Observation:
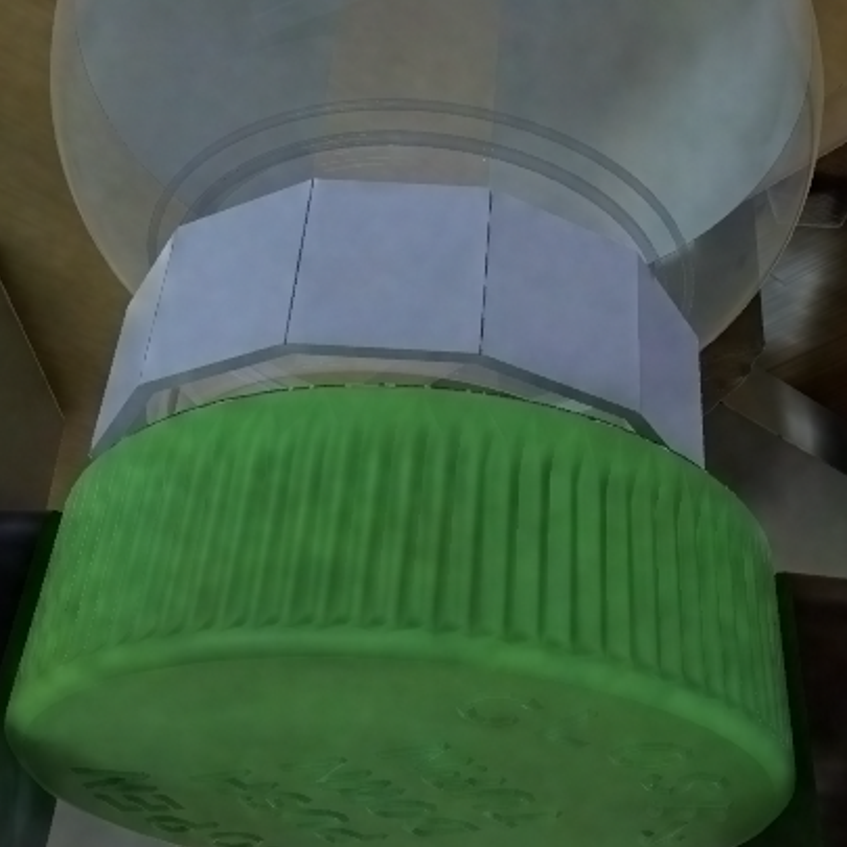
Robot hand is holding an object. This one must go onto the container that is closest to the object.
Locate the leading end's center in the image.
[418, 576]

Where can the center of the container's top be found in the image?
[398, 509]

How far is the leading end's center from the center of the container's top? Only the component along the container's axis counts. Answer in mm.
5.7 mm

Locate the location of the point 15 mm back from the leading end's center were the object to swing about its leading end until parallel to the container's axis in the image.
[402, 754]

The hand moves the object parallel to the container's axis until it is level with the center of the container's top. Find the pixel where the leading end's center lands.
[423, 515]

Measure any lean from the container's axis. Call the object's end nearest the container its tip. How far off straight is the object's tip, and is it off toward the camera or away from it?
2°, away from the camera

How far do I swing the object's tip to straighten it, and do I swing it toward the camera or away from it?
2°, toward the camera

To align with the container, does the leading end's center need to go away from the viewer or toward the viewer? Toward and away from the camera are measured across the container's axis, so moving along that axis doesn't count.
Toward

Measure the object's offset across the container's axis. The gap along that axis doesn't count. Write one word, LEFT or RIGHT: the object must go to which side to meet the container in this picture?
LEFT

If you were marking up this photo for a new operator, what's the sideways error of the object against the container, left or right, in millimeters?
Right, 2.3 mm
